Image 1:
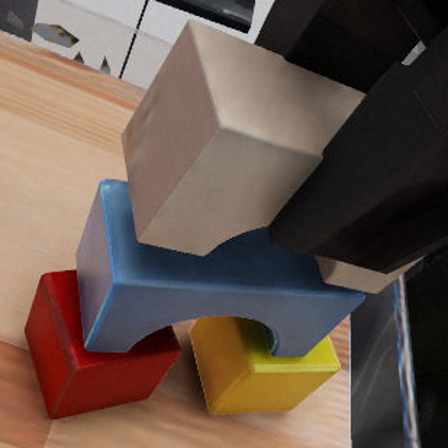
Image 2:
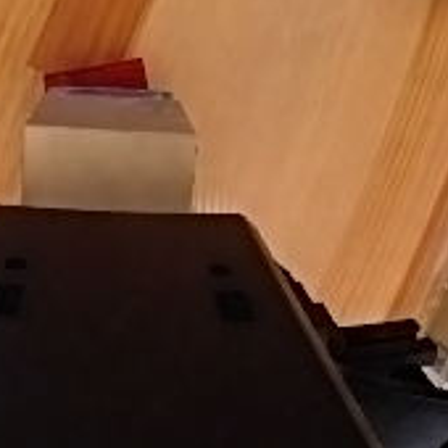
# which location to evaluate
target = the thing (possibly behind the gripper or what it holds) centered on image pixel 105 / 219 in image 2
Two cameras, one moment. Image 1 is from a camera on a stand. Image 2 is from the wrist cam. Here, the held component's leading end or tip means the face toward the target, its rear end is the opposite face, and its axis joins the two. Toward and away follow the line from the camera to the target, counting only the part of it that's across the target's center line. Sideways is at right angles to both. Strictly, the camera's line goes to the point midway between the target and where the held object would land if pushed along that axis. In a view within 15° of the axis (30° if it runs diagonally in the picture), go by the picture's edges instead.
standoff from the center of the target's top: 6.8 mm
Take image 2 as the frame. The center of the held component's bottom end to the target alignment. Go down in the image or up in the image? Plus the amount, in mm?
up, 0.6 mm
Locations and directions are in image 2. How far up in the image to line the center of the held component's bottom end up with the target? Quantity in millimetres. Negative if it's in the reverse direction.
0.6
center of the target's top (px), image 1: (237, 237)
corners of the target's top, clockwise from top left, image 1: (101, 175), (331, 204), (369, 298), (115, 280)
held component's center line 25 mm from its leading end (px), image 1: (327, 135)
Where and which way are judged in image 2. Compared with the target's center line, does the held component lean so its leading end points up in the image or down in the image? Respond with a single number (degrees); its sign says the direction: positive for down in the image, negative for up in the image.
-9
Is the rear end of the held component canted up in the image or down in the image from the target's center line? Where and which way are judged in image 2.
down
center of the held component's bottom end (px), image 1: (252, 218)
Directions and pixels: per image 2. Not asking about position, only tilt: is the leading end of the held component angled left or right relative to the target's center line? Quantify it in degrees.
0°
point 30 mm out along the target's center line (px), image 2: (102, 254)
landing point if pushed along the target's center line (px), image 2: (104, 222)
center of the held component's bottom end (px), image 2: (104, 228)
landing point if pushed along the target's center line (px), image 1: (239, 238)
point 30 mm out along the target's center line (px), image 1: (302, 138)
